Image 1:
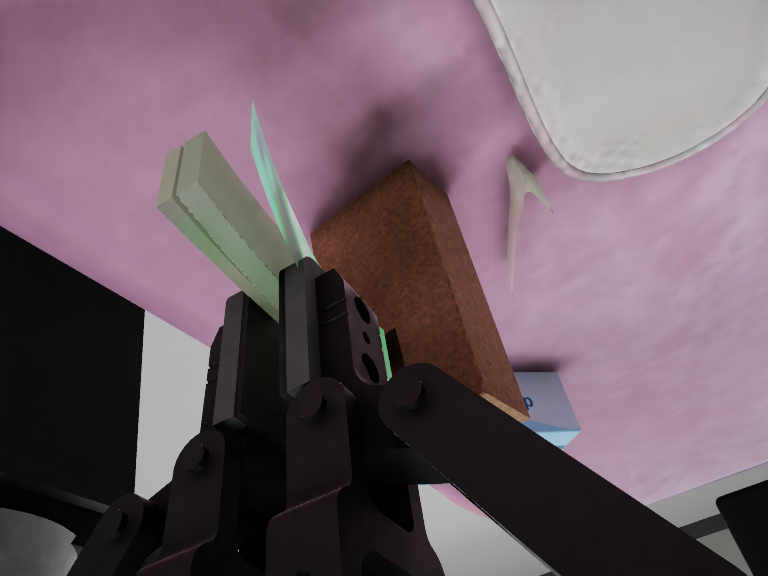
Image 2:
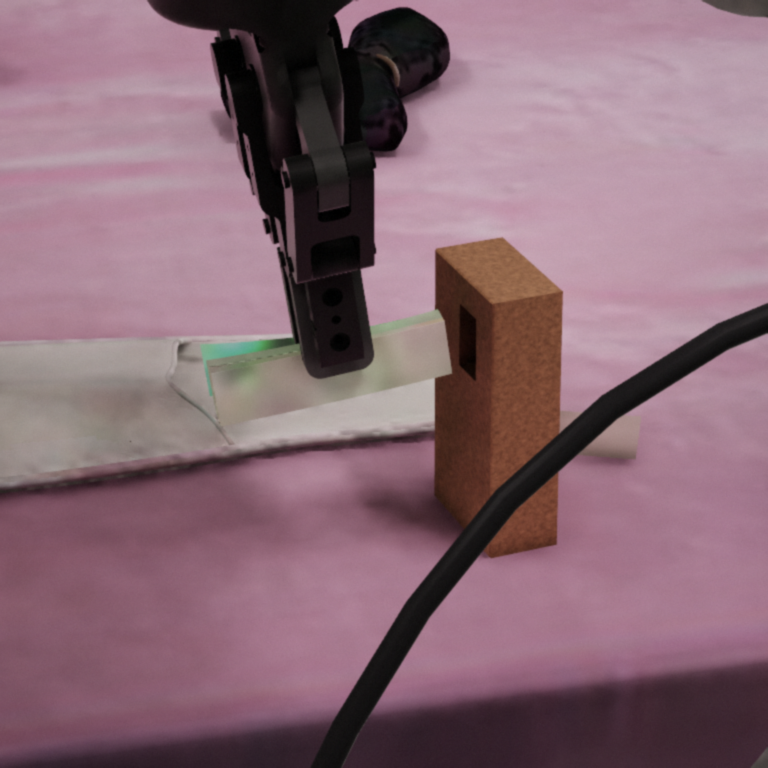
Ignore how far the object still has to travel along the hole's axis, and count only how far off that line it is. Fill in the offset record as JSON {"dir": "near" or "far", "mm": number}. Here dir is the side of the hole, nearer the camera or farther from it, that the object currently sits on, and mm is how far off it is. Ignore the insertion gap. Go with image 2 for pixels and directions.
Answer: {"dir": "far", "mm": 1}

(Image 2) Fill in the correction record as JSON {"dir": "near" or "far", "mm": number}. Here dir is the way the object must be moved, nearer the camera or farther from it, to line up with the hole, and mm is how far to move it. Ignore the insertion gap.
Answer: {"dir": "near", "mm": 1}

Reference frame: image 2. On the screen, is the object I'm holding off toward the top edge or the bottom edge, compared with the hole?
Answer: top

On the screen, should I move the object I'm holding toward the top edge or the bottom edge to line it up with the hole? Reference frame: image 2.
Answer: bottom

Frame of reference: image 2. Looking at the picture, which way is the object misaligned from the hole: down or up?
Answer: Up

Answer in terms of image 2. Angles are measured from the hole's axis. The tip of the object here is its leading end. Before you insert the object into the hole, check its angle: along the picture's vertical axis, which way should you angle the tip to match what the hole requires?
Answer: Down

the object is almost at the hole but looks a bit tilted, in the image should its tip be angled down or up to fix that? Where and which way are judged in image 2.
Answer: its tip should be angled down.

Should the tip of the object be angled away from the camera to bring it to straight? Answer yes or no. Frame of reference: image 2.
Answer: yes

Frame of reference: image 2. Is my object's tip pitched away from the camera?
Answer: No.

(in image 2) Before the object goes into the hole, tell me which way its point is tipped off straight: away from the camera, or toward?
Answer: Toward
